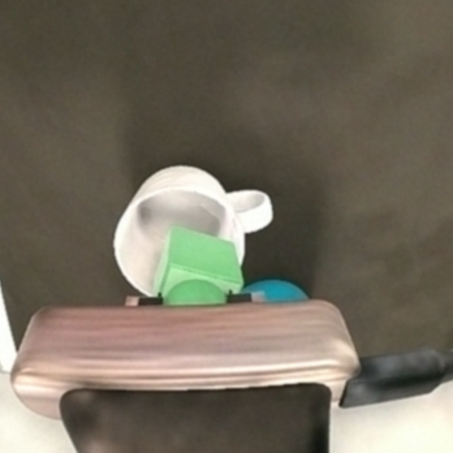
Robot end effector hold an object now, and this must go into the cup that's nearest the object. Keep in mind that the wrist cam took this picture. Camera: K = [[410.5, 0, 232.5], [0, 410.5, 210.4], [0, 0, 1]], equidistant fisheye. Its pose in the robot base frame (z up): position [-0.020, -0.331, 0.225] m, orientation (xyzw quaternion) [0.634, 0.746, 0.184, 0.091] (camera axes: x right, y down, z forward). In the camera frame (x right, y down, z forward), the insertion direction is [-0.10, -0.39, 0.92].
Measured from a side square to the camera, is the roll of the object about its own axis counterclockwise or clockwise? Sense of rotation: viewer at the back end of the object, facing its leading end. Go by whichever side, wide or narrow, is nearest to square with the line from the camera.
Clockwise
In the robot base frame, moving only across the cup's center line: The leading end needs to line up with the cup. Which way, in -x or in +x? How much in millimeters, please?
5.1 mm -x
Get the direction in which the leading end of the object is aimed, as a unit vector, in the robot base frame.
[-0.01, 0.00, -1.00]
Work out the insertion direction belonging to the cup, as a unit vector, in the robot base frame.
[0.00, 0.00, -1.00]
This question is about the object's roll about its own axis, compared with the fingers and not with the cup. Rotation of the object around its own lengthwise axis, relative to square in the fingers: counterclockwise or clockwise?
Clockwise
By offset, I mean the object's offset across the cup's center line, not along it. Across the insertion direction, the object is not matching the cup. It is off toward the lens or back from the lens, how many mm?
Back from the lens, 6.0 mm.
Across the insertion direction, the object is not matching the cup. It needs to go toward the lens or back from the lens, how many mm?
Toward the lens, 6.0 mm.
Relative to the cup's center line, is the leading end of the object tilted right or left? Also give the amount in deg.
0 deg
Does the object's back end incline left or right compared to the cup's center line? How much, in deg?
0 deg
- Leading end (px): [194, 261]
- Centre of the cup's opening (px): [180, 249]
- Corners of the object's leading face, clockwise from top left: [171, 223], [236, 241], [214, 294], [153, 279]
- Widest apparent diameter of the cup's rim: 122 px
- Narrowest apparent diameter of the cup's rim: 110 px
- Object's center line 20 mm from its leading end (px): [194, 284]
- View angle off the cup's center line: 28 deg
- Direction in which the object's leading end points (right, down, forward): [-0.10, -0.40, 0.91]
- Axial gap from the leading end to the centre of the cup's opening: 0.8 mm
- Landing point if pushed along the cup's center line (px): [194, 260]
